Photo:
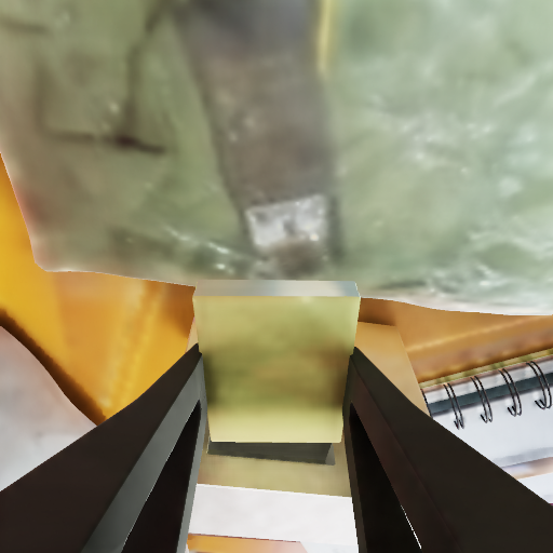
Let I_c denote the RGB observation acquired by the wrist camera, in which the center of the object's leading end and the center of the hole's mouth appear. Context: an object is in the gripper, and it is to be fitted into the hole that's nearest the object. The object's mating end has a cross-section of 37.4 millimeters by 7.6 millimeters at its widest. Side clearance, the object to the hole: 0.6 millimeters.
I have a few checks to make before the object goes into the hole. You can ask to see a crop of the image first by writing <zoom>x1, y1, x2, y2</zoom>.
<zoom>170, 250, 420, 500</zoom>
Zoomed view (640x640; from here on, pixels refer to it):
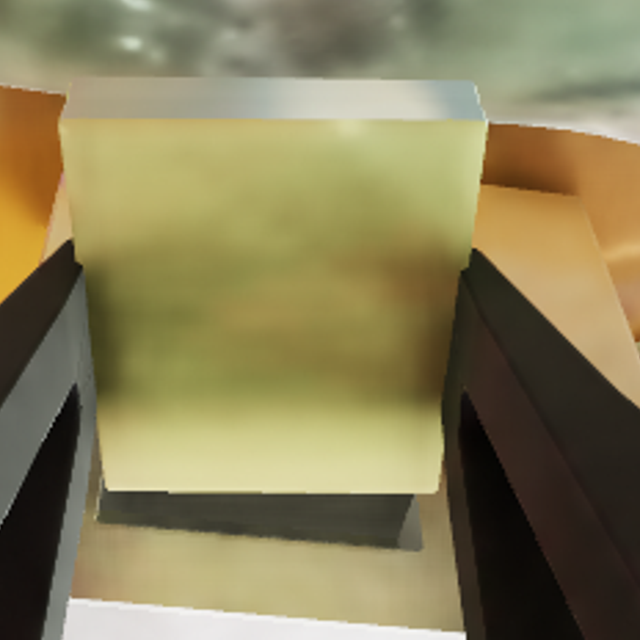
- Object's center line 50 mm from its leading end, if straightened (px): (358, 119)
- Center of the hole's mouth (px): (261, 505)
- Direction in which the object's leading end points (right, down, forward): [-0.01, 0.85, 0.53]
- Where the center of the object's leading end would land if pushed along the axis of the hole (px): (262, 506)
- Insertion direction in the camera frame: [-0.16, 0.83, 0.54]
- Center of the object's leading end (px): (271, 468)
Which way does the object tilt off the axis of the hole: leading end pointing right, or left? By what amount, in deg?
Right, 9°
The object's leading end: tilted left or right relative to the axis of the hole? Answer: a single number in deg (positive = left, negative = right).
-9
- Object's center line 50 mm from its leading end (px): (275, 106)
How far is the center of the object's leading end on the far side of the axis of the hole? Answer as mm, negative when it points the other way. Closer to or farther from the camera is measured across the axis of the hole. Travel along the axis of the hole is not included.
0
